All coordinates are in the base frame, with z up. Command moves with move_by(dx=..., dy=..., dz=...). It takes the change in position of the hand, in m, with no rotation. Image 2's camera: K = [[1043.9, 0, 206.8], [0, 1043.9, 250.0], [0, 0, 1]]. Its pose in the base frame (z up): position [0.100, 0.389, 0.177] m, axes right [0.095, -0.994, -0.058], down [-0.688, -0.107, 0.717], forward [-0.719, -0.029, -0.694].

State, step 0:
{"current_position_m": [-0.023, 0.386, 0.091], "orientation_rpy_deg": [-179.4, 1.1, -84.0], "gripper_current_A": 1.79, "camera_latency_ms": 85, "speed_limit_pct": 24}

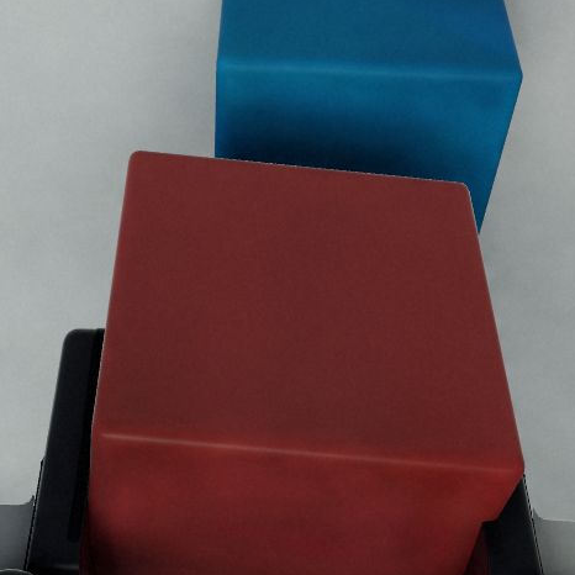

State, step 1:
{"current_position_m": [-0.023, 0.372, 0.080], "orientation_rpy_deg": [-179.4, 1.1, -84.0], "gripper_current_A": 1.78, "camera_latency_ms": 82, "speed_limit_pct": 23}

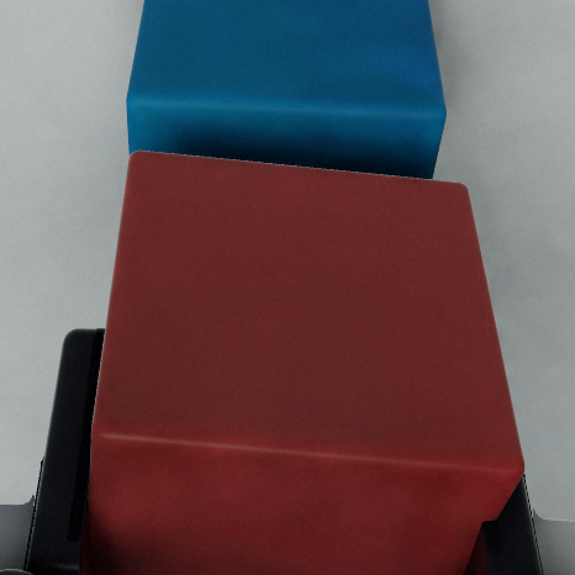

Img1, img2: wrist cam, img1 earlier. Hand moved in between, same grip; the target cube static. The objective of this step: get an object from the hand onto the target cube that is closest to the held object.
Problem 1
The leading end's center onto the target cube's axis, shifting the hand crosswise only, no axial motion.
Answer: move_by(dx=-0.001, dy=0.000, dz=0.000)
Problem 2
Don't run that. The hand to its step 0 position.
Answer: move_by(dx=0.000, dy=0.014, dz=0.011)
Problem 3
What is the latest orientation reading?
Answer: [-179.4, 1.1, -84.0]
